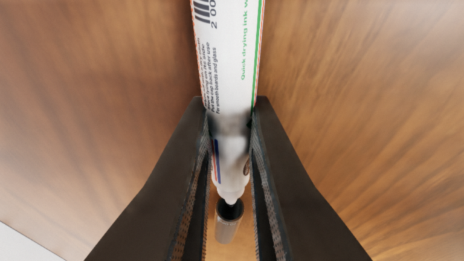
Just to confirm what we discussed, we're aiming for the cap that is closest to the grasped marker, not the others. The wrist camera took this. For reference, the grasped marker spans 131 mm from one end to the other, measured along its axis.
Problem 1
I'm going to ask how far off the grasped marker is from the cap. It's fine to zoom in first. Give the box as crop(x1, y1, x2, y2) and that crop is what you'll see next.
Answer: crop(180, 160, 280, 260)
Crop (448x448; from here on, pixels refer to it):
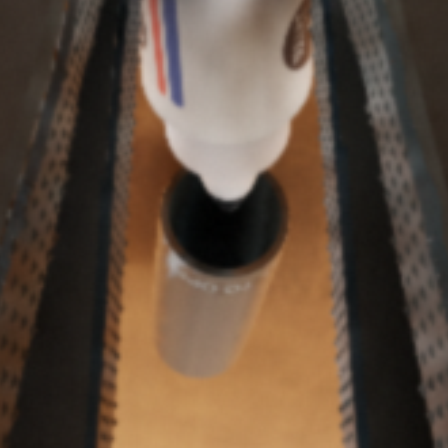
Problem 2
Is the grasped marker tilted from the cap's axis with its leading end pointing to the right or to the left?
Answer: Right
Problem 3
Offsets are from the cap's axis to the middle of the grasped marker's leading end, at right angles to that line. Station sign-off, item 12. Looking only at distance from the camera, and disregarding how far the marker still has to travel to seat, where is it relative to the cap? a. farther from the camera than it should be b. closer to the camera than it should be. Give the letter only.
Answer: b
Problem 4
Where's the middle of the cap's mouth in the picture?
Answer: x=225, y=212
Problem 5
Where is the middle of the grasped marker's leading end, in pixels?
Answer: x=229, y=202
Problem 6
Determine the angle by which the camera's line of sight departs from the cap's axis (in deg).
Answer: 25°
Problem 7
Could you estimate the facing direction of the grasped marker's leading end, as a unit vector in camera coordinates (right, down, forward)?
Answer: [0.00, 0.69, 0.72]
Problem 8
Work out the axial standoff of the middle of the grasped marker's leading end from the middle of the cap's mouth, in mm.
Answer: 5.9 mm
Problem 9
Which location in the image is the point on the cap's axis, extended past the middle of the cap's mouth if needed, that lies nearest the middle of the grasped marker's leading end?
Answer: x=230, y=190
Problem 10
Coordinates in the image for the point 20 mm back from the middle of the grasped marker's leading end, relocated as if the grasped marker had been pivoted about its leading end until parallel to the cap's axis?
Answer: x=249, y=113
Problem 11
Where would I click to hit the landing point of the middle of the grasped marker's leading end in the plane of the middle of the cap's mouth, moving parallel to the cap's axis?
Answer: x=224, y=225
